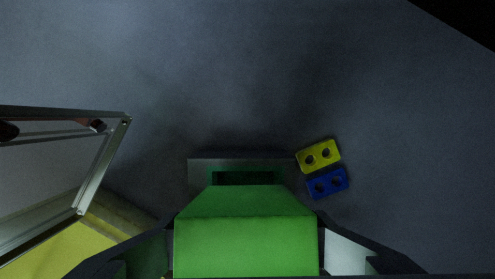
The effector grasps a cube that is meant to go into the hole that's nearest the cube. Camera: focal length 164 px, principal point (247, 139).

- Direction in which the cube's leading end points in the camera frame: [-0.01, 0.07, 1.00]
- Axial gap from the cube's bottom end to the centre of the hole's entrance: 24.4 mm
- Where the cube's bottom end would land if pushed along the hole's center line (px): (245, 204)
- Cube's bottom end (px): (246, 220)
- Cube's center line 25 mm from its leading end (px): (246, 238)

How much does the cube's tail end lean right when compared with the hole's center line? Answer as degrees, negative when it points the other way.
-0.2
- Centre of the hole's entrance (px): (245, 200)

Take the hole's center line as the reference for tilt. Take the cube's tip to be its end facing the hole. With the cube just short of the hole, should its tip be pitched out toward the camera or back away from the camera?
Out toward the camera
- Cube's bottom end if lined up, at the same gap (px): (245, 216)

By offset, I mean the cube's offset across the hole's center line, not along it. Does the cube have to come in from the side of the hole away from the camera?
Yes

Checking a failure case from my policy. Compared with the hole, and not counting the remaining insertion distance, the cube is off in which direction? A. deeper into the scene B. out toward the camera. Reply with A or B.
A
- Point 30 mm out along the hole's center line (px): (246, 220)
